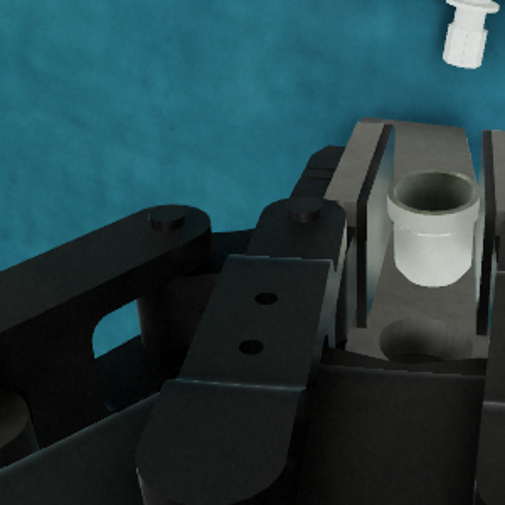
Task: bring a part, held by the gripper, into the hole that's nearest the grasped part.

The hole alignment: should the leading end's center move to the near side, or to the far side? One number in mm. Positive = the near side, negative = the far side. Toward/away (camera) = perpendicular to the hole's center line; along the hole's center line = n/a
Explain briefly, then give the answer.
Leading end at (433, 268), hole at (426, 344)
Gap along the axis ≈ 25.8 mm
Pushed straight in, it lands at (416, 375)
Its miss has a component of 31.9 px to the near side
Scale that way ≈ 2.8 px/mm
Offset = 31.9 / 2.8 = 11.4 mm
Answer: -11.4
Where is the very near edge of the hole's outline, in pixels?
(422, 373)
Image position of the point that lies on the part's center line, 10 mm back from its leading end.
(433, 223)
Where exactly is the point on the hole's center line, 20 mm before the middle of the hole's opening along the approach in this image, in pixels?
(438, 265)
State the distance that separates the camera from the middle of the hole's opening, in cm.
18.7 cm
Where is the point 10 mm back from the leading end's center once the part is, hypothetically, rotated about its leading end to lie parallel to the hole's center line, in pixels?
(440, 222)
